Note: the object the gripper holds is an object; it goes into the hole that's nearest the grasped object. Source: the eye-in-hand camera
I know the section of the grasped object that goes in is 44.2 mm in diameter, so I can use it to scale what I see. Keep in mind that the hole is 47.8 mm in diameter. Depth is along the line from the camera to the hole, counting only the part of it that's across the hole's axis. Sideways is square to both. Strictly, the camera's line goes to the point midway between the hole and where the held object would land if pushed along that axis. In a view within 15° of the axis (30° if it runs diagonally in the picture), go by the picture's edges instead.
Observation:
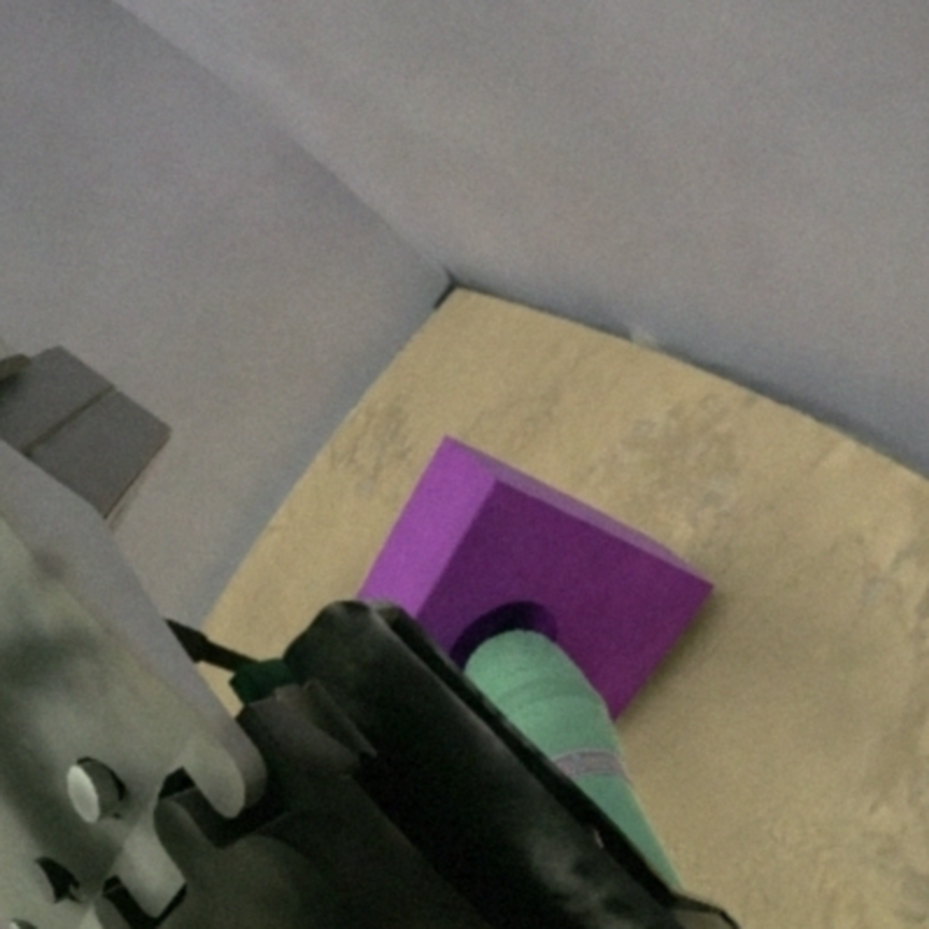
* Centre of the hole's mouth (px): (503, 653)
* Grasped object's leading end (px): (509, 665)
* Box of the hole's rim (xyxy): [445, 601, 557, 700]
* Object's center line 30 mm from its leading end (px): (534, 721)
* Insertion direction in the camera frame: [-0.49, -0.53, 0.69]
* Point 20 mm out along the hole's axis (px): (530, 688)
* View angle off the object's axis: 43°
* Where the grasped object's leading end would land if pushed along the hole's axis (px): (501, 654)
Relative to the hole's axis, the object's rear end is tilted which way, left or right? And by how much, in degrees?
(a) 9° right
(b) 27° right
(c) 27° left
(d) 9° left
d
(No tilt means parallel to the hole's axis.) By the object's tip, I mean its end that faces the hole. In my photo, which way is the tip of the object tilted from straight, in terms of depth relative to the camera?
Away from the camera
